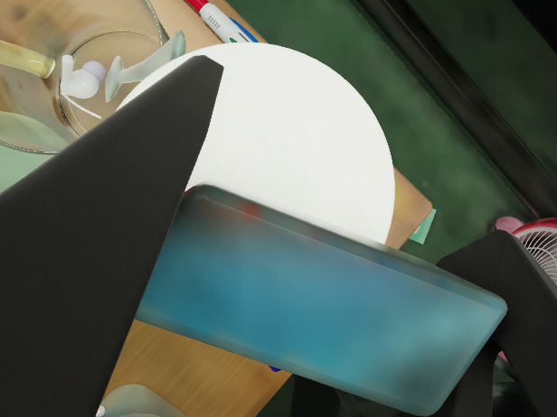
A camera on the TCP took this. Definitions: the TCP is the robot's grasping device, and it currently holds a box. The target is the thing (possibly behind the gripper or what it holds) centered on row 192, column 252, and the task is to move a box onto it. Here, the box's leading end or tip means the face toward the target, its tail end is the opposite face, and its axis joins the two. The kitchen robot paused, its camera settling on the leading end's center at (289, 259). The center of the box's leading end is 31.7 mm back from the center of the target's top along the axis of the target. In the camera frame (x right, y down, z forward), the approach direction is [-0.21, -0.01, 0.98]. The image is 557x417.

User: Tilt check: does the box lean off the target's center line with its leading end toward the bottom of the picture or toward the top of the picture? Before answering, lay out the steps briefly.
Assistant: Leading end at (289, 259)
20 mm back along its center line: (309, 290)
If it were straight, that would be at (310, 295)
The difference has a component of 4.5 px toward the top of the picture
At about 8.04 px/mm, that's 4.5 / 8.04 = 0.6 mm
Its tail end leans asin(0.6 / 20) = 2° that way, so its leading end points toward the bottom of the picture
So: Down

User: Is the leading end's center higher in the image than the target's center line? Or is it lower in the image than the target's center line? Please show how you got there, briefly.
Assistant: Leading end at (289, 259), target at (252, 192)
Gap along the axis ≈ 31.7 mm
Pushed straight on, it lands at (271, 228)
Its miss has a component of 36.2 px toward the bottom of the picture
Scale that way ≈ 4.29 px/mm
Offset = 36.2 / 4.29 = 8.4 mm
So: Lower

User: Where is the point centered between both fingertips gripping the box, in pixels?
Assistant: (351, 180)

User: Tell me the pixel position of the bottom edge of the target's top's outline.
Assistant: (252, 344)

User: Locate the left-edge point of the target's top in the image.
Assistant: (86, 195)

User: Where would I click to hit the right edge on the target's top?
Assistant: (397, 190)

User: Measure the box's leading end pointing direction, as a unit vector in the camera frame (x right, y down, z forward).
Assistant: [-0.20, 0.02, 0.98]

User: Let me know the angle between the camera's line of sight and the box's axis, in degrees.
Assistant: 13
